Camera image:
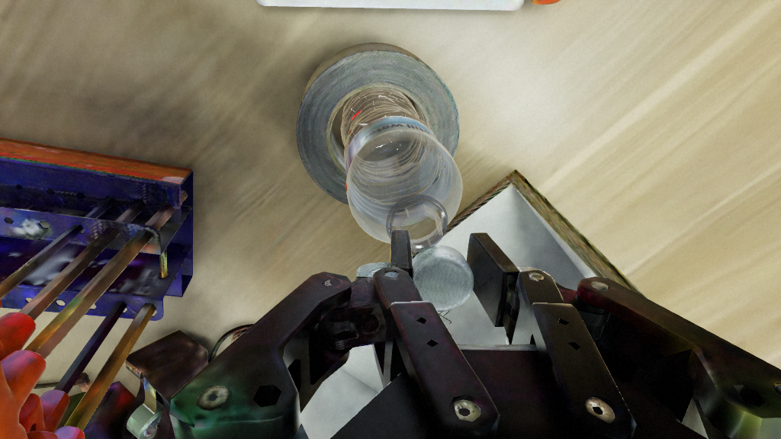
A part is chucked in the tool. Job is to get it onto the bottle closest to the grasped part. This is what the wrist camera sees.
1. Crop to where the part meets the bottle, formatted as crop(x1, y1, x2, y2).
crop(380, 170, 520, 310)
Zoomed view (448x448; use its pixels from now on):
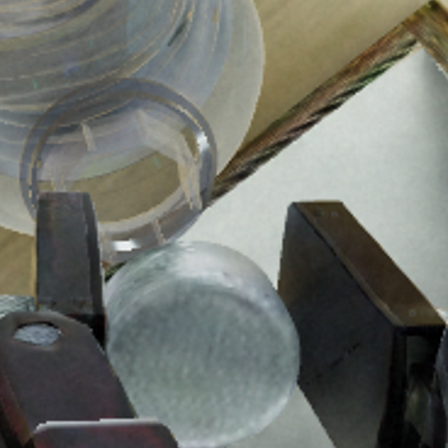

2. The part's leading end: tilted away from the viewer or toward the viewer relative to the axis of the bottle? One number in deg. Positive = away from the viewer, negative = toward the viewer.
7

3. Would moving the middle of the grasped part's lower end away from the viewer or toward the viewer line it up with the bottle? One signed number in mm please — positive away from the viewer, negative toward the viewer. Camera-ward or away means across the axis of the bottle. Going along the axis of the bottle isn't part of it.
-10

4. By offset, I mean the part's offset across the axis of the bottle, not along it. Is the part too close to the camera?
No.

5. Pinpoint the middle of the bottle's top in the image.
(129, 201)

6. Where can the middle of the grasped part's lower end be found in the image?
(186, 329)

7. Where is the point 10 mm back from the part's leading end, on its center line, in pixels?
(201, 370)

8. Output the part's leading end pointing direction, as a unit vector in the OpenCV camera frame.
[-0.07, -0.39, 0.92]

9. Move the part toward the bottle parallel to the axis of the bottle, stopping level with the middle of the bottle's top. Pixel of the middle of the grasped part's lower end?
(159, 253)

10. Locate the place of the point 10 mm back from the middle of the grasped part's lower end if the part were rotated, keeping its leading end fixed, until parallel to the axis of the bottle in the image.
(204, 377)
